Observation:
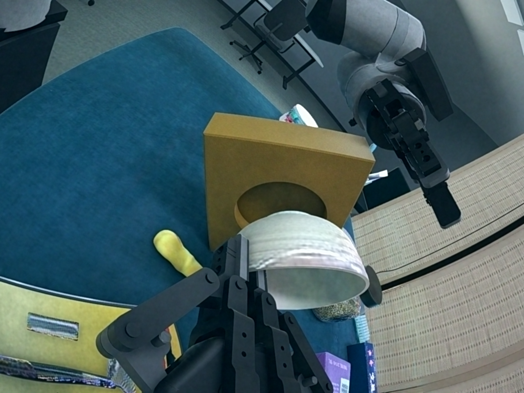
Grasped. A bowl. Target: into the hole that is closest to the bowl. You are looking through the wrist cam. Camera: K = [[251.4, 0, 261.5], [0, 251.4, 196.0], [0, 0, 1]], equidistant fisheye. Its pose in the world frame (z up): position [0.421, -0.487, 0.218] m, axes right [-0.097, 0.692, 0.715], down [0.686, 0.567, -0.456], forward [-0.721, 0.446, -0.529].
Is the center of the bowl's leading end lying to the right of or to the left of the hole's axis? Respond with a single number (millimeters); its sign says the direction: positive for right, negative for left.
8.2

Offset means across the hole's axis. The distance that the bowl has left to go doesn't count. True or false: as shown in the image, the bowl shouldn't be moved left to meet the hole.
False

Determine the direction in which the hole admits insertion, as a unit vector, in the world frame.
[-1.00, 0.00, 0.00]

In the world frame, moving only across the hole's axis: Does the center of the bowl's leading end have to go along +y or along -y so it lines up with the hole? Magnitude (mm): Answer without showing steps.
-y, 4.4 mm

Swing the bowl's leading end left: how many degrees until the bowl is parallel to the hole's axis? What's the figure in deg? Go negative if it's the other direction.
-3

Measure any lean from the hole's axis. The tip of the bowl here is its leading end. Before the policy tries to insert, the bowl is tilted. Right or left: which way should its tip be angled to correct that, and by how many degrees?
Right, 3 degrees

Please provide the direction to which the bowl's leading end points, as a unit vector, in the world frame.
[-0.99, -0.15, 0.06]

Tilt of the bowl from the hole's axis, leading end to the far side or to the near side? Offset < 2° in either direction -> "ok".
near side

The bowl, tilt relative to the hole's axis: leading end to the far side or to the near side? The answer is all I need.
near side

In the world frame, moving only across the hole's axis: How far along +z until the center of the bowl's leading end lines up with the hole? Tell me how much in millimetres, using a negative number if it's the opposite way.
-7.1

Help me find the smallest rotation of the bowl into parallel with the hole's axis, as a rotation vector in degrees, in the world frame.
[0, -4, -9]

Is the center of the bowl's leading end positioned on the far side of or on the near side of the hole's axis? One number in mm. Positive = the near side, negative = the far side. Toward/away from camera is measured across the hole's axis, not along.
1.5

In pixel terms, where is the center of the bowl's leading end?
[289, 227]

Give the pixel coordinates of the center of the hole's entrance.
[280, 217]

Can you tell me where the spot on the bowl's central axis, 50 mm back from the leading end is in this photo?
[290, 282]

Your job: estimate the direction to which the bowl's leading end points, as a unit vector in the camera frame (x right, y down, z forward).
[0.04, -0.79, 0.61]

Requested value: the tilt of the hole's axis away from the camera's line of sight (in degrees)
48°

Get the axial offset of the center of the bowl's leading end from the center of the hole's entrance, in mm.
12.2 mm

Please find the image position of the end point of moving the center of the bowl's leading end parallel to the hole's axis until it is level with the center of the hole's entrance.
[289, 216]

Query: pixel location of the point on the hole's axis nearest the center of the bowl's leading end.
[279, 227]
